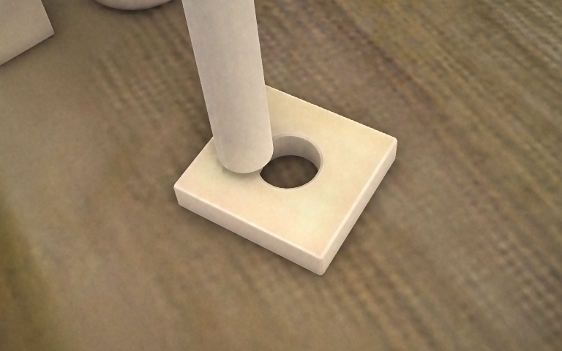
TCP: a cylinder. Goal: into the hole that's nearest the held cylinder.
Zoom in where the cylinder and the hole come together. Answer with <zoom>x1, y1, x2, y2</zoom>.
<zoom>60, 0, 360, 300</zoom>
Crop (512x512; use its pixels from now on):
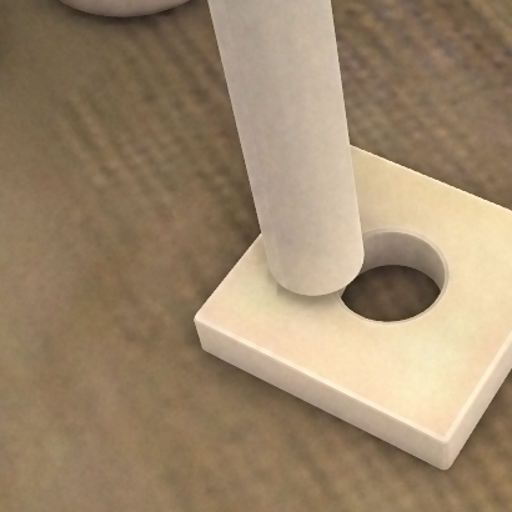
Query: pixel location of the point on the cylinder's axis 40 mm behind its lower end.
[286, 66]
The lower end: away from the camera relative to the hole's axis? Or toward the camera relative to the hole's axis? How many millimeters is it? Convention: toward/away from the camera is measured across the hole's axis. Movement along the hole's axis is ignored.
Away, 1.4 mm
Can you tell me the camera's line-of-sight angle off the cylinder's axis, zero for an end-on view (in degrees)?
38.9 degrees
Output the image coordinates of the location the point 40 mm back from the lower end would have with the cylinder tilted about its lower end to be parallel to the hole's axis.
[288, 71]
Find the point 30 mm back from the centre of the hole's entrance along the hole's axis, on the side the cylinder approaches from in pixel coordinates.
[379, 146]
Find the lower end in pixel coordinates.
[316, 258]
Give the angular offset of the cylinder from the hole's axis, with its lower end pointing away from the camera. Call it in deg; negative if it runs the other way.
-1.4
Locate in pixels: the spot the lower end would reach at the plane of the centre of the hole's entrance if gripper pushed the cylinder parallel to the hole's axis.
[318, 275]
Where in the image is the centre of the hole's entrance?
[389, 274]
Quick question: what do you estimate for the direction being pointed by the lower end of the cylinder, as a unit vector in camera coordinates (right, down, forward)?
[0.06, 0.59, 0.80]
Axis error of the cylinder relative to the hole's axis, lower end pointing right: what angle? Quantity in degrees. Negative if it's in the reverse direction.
0.3
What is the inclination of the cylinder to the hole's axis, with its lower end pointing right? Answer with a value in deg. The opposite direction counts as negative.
0.3
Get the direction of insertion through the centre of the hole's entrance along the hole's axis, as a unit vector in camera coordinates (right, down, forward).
[0.05, 0.58, 0.82]
